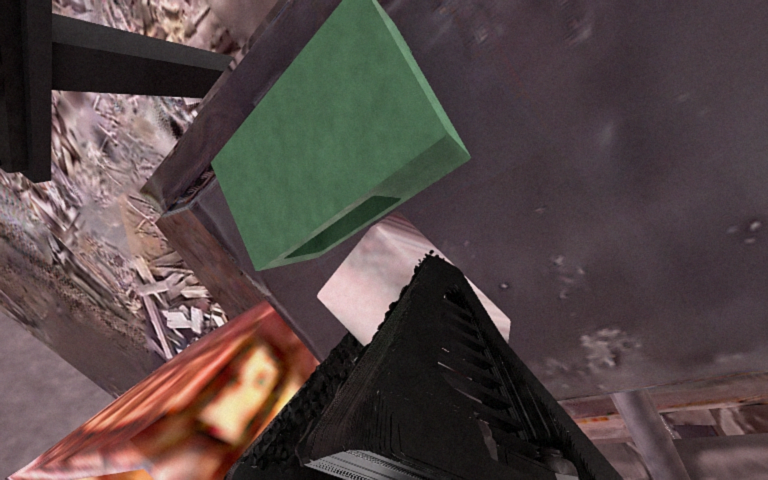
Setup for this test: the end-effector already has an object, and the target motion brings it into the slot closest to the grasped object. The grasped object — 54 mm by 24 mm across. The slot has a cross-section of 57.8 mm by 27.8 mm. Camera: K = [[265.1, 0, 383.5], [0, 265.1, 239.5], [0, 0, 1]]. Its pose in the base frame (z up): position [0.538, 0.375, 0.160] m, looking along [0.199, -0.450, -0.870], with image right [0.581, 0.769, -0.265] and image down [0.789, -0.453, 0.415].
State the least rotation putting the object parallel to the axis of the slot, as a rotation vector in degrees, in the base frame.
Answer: [6, -11, -14]
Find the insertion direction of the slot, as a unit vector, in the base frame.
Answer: [-0.93, 0.00, -0.37]
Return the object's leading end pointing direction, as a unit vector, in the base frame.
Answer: [-0.95, -0.26, -0.18]
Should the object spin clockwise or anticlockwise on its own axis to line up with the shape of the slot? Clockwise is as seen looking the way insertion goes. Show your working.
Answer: Across its leading end, its midline runs from (329, 284) to (385, 216)
Matched to the slot, that would run from (323, 288) to (390, 213)
So it's rolled about 11° anticlockwise
=> clockwise
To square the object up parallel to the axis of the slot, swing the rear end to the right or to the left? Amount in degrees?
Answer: left, 19°
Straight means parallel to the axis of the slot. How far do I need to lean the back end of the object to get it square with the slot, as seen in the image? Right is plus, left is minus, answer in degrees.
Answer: -19°
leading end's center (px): (354, 254)
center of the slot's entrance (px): (342, 229)
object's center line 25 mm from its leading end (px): (392, 293)
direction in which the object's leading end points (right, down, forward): [-0.71, -0.70, 0.08]
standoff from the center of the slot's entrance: 13.6 mm
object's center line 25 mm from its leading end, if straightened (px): (377, 304)
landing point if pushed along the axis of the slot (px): (341, 228)
